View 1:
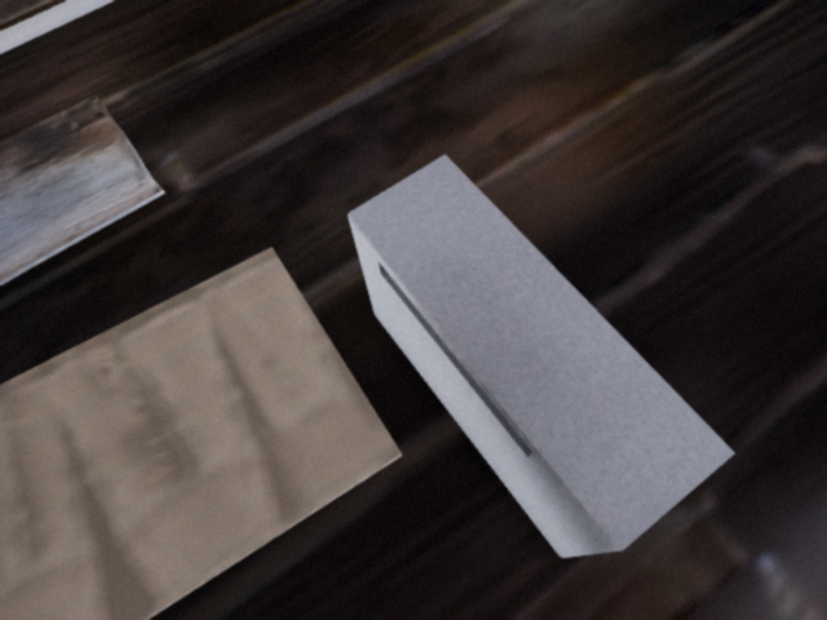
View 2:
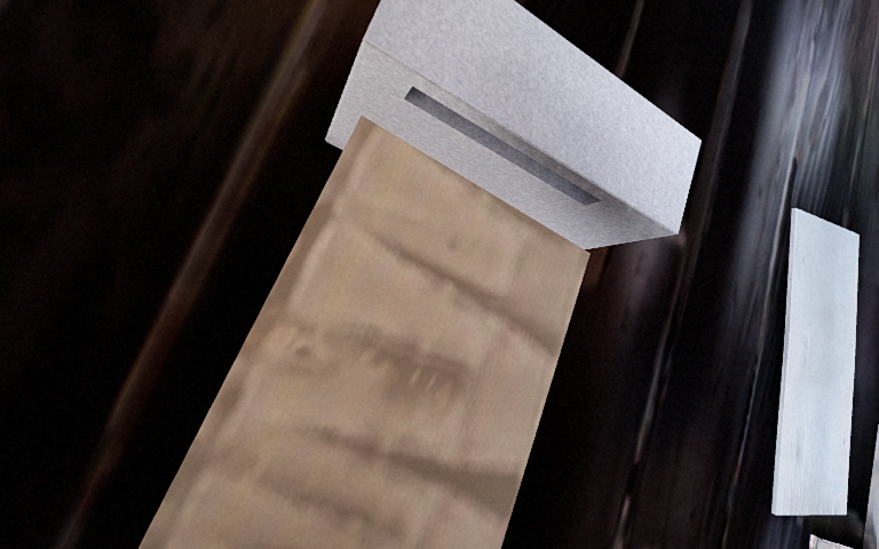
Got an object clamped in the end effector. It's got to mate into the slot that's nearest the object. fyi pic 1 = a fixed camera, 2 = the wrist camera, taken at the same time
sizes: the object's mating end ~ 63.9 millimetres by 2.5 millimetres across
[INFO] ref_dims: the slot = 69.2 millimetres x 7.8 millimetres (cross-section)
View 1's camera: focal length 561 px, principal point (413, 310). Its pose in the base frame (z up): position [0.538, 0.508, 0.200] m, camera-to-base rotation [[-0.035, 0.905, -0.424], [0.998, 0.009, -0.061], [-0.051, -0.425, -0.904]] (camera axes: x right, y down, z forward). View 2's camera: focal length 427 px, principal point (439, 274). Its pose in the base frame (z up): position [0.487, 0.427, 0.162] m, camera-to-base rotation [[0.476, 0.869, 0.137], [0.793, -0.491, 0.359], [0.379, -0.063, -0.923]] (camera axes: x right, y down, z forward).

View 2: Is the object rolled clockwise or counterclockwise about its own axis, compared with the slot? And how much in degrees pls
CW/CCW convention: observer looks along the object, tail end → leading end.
1° counterclockwise
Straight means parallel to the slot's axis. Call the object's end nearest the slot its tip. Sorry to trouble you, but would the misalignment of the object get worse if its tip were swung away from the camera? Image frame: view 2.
Yes
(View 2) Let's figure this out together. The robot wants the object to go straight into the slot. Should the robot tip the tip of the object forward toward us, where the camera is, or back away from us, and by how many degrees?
Forward toward us, 4 degrees.
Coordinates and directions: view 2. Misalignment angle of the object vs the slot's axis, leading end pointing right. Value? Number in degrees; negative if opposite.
2
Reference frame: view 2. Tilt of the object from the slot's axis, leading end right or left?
Right
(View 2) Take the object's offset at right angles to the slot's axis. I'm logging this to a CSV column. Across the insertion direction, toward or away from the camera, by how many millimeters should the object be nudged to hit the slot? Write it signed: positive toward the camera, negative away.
-26
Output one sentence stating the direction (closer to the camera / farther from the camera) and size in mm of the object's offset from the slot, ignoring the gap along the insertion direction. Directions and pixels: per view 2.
The object is 26 mm closer to the camera.
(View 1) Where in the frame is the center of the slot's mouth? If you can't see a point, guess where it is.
(448, 353)
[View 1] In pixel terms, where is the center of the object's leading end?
(331, 342)
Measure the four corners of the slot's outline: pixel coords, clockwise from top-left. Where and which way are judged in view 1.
(378, 260), (532, 451), (528, 457), (380, 273)
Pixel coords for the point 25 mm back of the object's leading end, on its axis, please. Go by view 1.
(236, 396)
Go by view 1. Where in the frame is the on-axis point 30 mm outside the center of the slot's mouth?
(359, 416)
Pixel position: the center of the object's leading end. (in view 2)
(484, 192)
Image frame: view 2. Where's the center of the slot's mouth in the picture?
(508, 152)
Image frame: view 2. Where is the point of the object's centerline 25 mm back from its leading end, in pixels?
(446, 289)
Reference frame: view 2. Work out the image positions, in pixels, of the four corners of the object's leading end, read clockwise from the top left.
(361, 115), (590, 253), (583, 254), (358, 120)
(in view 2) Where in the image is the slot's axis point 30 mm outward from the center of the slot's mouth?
(477, 242)
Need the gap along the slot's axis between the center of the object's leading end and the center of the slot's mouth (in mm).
26
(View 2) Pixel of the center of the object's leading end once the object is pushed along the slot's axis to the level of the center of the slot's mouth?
(518, 98)
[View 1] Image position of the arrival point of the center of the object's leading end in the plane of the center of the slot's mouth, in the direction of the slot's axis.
(419, 284)
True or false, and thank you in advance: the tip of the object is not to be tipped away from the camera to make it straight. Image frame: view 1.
True
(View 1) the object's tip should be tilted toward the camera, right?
yes
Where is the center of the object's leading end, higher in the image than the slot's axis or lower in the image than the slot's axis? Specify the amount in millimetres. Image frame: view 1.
19 mm higher
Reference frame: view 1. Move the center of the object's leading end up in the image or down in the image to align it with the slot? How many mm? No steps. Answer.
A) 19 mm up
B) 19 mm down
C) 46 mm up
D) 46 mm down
B
